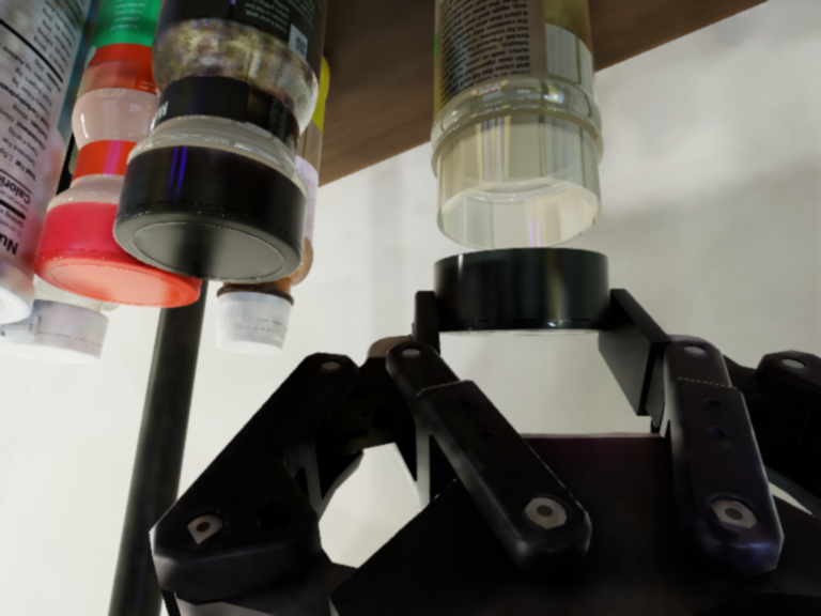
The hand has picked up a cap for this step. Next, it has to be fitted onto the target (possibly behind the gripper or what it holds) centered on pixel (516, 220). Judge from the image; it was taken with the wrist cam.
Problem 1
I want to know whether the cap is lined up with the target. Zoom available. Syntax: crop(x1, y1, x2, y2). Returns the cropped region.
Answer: crop(390, 150, 650, 410)
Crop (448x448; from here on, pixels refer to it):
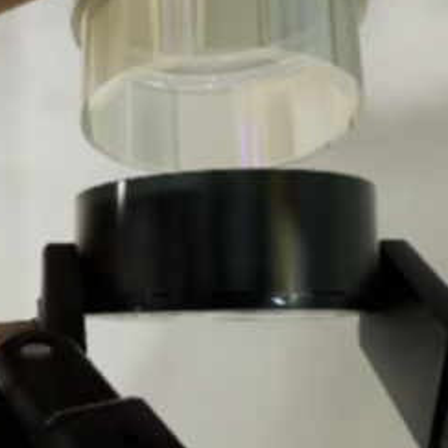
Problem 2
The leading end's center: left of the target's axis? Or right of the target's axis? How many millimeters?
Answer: 0.3 mm left
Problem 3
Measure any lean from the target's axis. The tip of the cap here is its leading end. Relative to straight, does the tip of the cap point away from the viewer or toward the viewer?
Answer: toward
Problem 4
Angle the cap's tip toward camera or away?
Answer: away
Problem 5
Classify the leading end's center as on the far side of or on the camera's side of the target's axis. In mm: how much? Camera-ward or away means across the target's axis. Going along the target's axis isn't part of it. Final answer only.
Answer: 5.0 mm to the far side
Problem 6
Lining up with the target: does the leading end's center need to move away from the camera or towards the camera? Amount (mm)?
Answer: 5.0 mm towards
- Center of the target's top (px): [218, 122]
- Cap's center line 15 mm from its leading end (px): [221, 277]
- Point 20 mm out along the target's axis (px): [222, 224]
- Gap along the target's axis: 12.6 mm
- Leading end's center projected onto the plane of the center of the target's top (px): [217, 134]
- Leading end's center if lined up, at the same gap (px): [220, 185]
